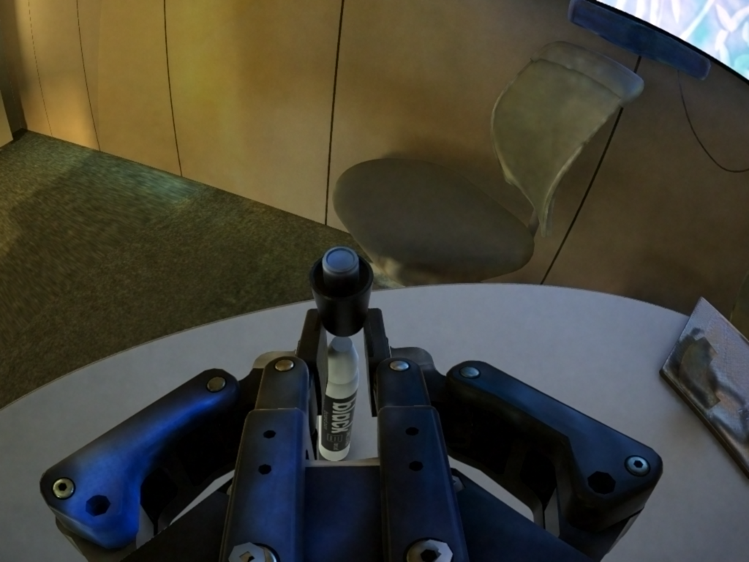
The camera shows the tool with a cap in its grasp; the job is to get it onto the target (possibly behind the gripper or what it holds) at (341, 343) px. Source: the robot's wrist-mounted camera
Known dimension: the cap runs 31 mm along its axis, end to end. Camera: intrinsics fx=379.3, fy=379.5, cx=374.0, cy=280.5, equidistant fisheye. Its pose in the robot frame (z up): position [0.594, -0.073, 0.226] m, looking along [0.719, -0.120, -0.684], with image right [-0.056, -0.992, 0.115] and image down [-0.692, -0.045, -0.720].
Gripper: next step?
Swing the cap's top 4.5° right and 7.8° away from the camera, pivoting on its bottom. Then slide it straight on.
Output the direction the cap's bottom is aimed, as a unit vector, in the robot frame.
[0.13, -0.09, -0.99]
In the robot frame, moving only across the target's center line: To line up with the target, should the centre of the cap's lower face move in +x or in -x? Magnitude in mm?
2 mm +x
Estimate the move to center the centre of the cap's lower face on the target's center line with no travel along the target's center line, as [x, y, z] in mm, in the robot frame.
[2.0, -0.2, 0.0]
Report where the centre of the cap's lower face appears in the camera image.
(343, 318)
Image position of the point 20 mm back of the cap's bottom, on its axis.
(341, 282)
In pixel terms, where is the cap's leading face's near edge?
(342, 338)
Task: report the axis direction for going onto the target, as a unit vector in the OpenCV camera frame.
[-0.12, 0.72, 0.68]
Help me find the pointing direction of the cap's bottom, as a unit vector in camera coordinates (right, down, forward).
[-0.03, 0.63, 0.78]
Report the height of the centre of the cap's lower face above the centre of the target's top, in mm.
17
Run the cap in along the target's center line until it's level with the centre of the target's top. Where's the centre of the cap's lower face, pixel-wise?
(341, 347)
